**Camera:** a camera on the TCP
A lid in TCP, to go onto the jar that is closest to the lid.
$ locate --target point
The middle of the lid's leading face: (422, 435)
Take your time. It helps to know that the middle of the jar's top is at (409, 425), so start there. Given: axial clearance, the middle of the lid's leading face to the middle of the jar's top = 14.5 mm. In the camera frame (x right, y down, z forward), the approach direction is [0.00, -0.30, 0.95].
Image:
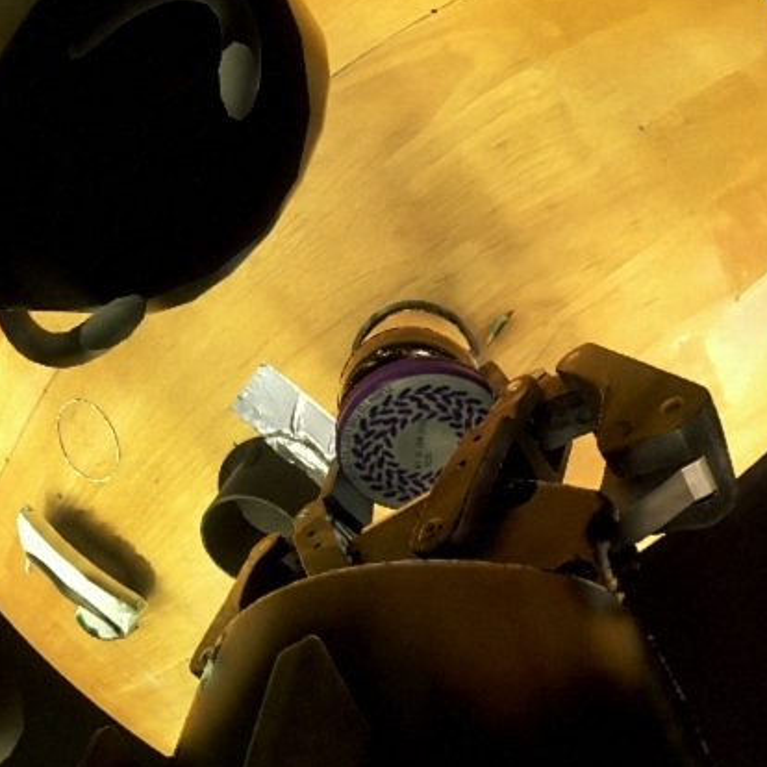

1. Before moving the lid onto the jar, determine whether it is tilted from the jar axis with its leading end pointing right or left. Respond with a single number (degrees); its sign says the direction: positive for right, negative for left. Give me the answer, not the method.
-10
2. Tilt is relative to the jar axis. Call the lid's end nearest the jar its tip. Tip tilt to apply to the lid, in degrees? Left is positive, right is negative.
-10°
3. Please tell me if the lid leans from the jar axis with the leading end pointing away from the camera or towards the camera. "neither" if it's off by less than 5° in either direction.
towards
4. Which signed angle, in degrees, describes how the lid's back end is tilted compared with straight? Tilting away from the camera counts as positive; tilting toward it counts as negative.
+13°
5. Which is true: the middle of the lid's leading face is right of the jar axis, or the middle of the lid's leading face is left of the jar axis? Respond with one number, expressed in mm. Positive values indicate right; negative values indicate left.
5.5
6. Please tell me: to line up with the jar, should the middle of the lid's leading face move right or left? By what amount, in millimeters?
left, 5.5 mm
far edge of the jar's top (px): (404, 490)
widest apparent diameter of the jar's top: 143 px
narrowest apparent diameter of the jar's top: 133 px
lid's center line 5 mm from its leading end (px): (424, 442)
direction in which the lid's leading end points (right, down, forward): [-0.15, -0.52, 0.84]
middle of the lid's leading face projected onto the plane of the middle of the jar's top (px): (422, 422)
